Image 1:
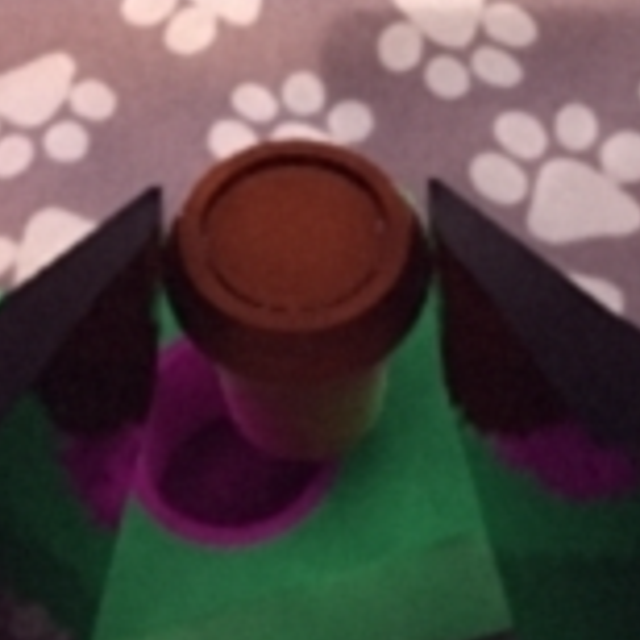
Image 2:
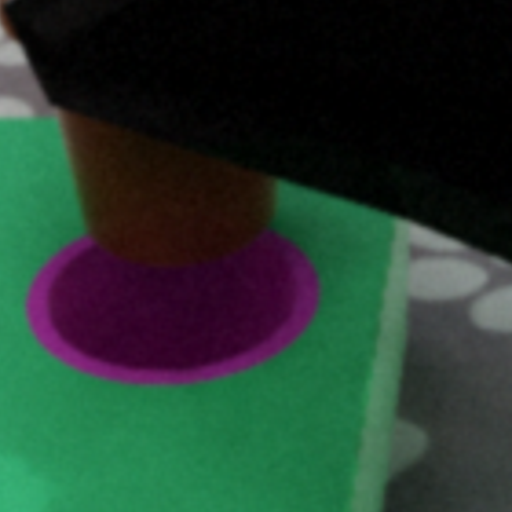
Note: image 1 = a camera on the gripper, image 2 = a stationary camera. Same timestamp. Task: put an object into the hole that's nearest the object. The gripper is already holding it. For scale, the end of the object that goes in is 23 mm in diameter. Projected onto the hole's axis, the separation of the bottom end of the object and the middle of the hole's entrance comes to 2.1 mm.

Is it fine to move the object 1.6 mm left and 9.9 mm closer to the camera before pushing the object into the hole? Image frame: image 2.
Yes. It's already straight, so go ahead.
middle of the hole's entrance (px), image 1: [231, 425]
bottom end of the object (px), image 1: [304, 390]
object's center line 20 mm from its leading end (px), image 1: [298, 293]
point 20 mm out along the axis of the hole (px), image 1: [215, 335]
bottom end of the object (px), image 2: [180, 219]
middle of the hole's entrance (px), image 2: [169, 293]
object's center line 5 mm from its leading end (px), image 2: [176, 178]
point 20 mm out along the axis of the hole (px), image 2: [155, 121]
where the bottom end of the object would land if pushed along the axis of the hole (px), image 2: [181, 236]
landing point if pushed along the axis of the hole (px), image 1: [305, 398]
